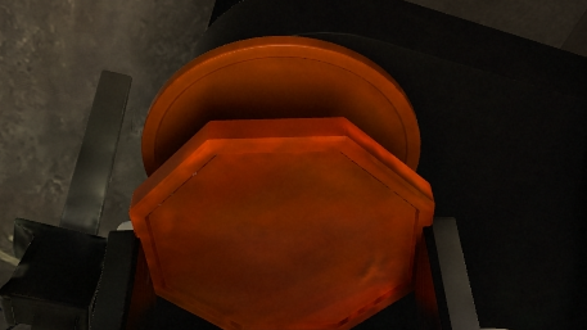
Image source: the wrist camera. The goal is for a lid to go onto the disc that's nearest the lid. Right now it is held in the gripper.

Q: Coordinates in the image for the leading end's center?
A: [284, 228]
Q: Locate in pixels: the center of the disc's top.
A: [281, 161]
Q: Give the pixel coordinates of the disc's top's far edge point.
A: [283, 249]
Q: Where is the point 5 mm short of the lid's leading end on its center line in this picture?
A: [284, 245]
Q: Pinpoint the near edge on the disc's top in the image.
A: [278, 43]
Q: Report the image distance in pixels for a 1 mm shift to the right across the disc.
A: 4.2
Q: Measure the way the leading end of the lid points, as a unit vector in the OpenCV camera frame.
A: [-0.02, -0.67, 0.75]
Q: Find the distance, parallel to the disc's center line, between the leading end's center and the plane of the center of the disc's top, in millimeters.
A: 17.4 mm
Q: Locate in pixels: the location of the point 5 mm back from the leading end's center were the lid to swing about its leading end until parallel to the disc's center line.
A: [284, 246]
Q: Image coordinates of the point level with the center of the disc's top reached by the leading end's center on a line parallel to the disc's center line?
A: [283, 173]
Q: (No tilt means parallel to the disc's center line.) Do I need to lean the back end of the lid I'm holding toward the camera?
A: No.
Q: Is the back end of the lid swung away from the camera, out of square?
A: No
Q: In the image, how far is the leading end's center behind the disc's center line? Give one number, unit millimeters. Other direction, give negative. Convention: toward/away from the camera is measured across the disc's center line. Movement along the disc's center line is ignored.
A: 4.3
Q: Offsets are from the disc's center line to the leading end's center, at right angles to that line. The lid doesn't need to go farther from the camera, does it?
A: No, it doesn't.
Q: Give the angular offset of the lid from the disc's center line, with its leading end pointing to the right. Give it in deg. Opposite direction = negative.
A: 1
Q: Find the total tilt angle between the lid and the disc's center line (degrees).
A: 3 degrees
